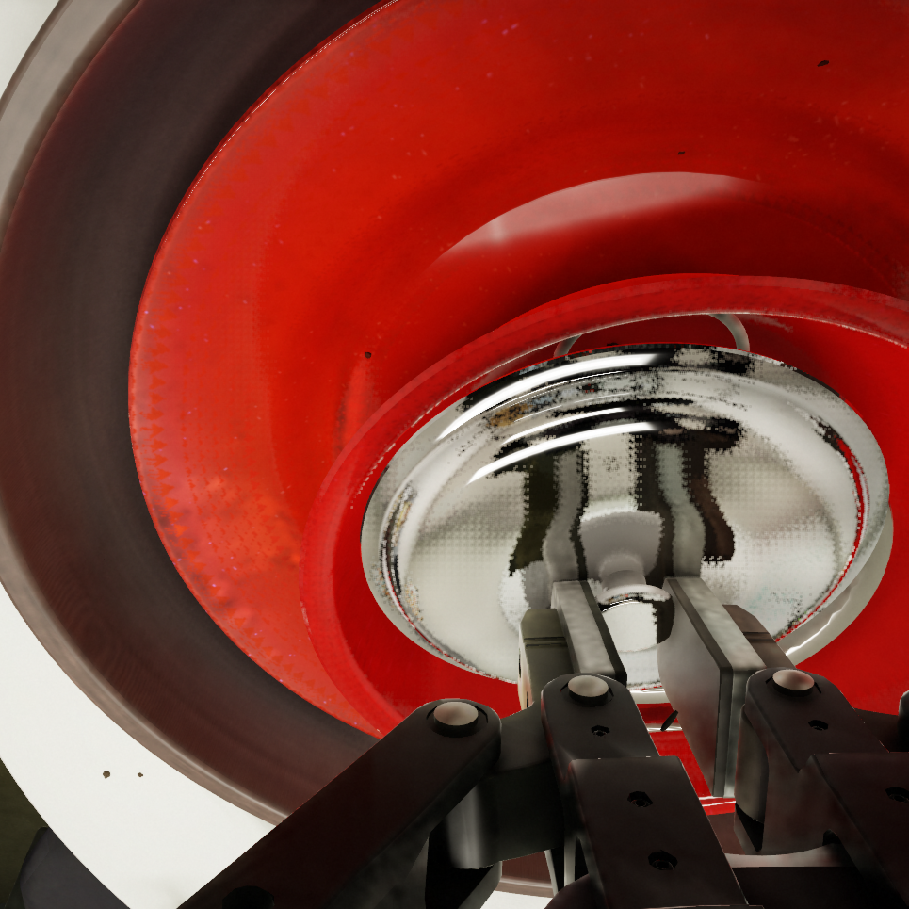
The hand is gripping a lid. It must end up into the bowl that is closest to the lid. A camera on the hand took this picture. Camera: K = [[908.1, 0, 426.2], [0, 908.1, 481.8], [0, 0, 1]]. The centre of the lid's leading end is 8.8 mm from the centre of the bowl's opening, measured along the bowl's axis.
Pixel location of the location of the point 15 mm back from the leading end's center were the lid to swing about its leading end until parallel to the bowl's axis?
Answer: (624, 606)
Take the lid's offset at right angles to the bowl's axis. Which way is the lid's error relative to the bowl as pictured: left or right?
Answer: Left
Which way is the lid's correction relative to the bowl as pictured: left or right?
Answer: Right
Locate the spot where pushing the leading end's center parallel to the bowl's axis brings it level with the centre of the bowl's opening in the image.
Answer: (611, 516)
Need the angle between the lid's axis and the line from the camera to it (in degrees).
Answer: 51°
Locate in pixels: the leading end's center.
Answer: (616, 547)
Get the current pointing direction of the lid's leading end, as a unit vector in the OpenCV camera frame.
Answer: [-0.01, -0.72, 0.70]
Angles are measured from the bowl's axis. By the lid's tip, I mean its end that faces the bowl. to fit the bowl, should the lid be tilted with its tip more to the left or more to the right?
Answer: right
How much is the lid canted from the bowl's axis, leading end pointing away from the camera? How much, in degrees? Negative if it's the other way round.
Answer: -6
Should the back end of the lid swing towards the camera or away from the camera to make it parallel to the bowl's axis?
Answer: towards
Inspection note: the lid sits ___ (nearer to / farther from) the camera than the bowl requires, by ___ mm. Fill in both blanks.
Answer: Nearer to, 32.5 mm
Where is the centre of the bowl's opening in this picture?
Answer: (670, 619)
